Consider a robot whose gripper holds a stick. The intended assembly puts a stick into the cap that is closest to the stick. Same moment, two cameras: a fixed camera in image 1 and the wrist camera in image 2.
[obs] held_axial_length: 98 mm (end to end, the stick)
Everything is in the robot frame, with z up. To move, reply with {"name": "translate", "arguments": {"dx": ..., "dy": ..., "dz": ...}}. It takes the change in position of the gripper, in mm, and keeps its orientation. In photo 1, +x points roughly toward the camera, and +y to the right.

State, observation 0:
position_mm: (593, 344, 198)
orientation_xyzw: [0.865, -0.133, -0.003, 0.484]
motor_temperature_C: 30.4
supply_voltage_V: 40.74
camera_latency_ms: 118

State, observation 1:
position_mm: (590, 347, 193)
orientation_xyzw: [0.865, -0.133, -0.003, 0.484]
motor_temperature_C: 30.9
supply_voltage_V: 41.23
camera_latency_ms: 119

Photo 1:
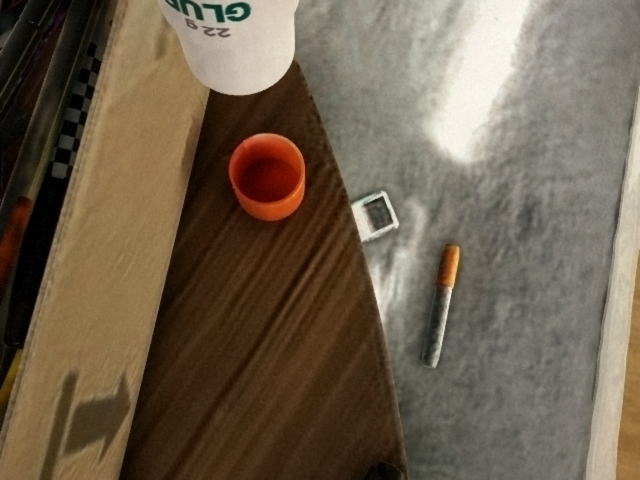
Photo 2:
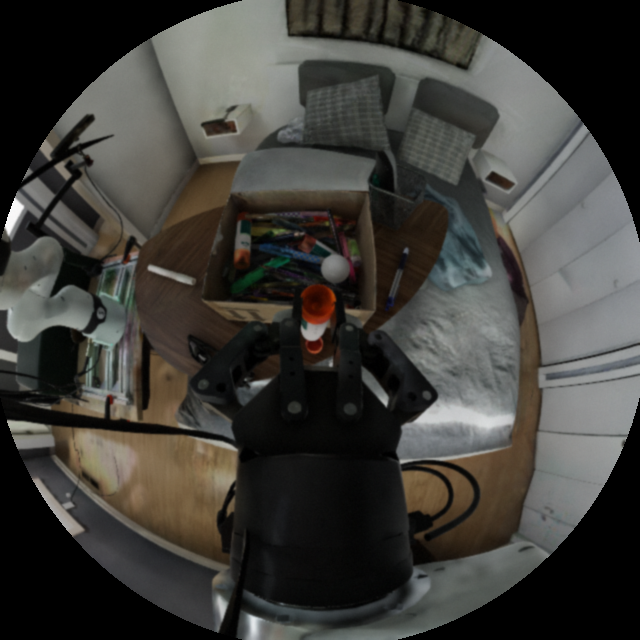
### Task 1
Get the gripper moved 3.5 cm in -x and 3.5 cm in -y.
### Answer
{"name": "translate", "arguments": {"dx": -35, "dy": -35, "dz": 0}}
